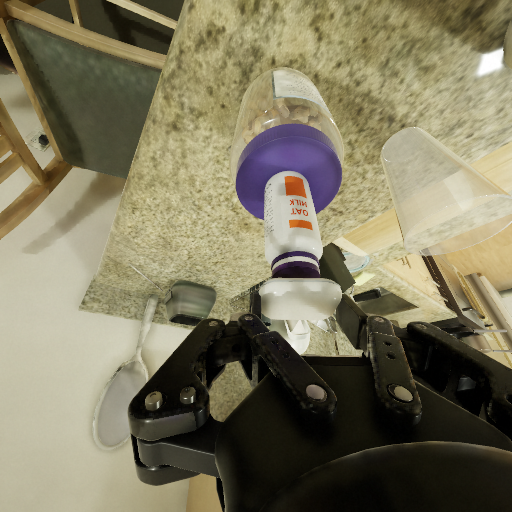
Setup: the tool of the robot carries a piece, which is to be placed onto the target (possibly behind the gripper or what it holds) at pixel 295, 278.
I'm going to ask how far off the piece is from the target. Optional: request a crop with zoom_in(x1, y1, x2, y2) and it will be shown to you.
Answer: zoom_in(240, 210, 360, 330)
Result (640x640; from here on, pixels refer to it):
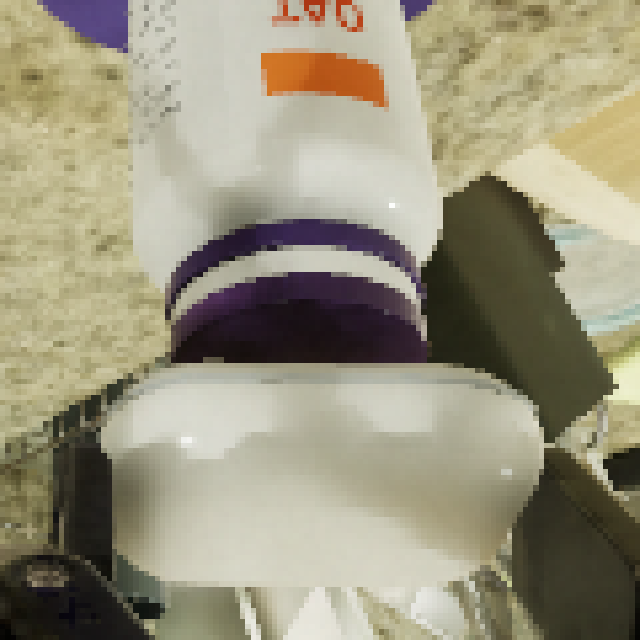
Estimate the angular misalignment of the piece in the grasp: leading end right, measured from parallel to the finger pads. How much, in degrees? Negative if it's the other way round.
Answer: 1
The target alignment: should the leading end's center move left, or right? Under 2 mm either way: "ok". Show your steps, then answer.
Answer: Leading end at (304, 424), target at (297, 366)
Gap along the axis ≈ 9.6 mm
Pushed straight on, it lands at (298, 365)
Its miss has a component of 1.3 px right
Scale that way ≈ 6.72 px/mm
Offset = 1.3 / 6.72 = 0.2 mm
=> ok
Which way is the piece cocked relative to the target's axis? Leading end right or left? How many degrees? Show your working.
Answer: Leading end at (304, 424)
10 mm back along its center line: (311, 485)
If it were straight, that would be at (311, 489)
The difference has a component of 0.1 px right
At about 7.18 px/mm, that's 0.1 / 7.18 = 0.0 mm
Its back end leans asin(0.0 / 10) = 0° that way
=> 0°
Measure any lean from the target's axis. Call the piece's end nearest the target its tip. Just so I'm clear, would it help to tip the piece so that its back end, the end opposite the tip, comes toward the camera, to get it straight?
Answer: No
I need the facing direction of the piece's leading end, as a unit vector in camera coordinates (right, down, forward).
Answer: [0.03, -0.76, 0.65]
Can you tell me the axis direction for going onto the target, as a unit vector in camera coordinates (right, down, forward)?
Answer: [0.00, -0.84, 0.55]
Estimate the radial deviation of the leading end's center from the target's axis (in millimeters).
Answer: 0.2 mm
